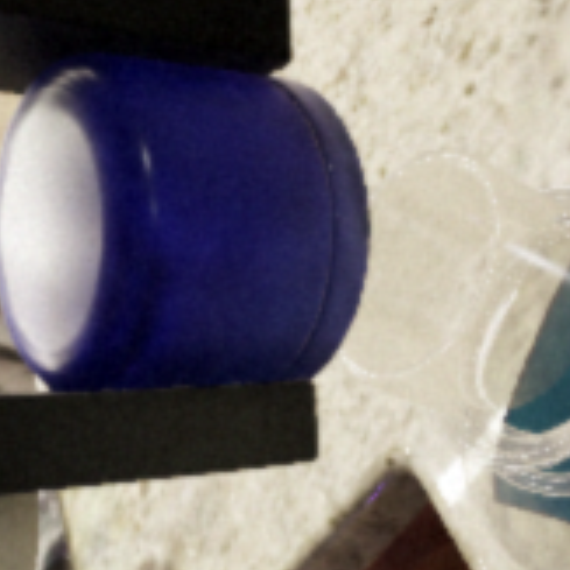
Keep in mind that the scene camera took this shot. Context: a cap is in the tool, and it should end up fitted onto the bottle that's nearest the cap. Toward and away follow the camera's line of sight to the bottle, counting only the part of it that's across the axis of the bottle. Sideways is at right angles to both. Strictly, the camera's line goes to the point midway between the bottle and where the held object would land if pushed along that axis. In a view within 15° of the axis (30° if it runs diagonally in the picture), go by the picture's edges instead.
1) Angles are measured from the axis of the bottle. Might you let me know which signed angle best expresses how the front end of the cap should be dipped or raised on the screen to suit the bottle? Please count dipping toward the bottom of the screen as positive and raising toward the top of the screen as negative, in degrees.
+17°
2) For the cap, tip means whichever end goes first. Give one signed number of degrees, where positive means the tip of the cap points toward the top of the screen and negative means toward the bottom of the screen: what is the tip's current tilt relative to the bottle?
17
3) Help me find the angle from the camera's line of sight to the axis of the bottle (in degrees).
52°
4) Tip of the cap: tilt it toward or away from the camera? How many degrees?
Toward, 8°
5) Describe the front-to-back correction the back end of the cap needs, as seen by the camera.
Leaning away from the camera
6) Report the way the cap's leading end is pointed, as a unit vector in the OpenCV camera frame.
[0.79, -0.06, 0.61]
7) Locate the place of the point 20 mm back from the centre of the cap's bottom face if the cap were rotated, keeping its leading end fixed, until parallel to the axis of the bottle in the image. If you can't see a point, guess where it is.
(87, 159)
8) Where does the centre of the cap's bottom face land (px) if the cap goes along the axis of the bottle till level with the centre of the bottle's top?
(361, 280)
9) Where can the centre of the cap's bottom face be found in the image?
(267, 238)
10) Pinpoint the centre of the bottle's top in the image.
(408, 266)
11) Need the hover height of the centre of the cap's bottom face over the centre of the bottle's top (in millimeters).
12.7 mm
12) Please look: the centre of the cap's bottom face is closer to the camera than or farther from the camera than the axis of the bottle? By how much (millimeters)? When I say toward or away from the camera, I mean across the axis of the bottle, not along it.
Farther, 6.2 mm
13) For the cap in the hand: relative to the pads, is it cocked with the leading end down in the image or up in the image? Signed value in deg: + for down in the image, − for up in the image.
-1
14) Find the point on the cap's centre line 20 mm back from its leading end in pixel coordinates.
(82, 232)
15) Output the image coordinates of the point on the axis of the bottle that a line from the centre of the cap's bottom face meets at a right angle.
(311, 221)
